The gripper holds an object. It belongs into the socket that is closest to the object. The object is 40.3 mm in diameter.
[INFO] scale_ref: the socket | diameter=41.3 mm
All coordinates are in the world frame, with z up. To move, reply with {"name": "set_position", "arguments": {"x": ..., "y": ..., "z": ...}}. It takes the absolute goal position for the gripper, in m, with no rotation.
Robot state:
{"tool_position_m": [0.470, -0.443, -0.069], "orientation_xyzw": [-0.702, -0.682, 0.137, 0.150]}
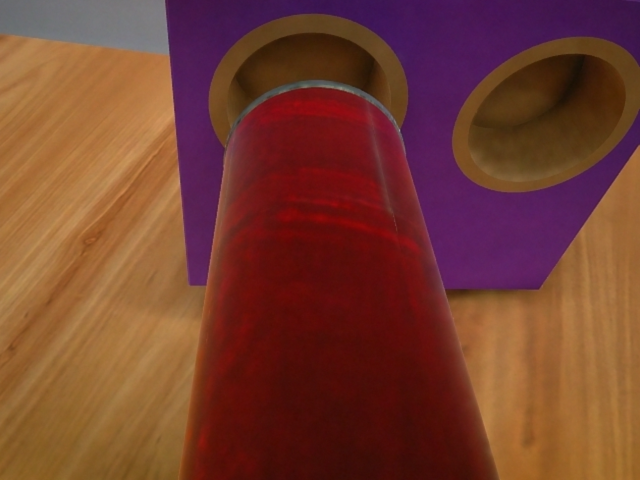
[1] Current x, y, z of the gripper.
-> [0.470, -0.443, -0.069]
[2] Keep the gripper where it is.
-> {"name": "set_position", "arguments": {"x": 0.470, "y": -0.443, "z": -0.069}}
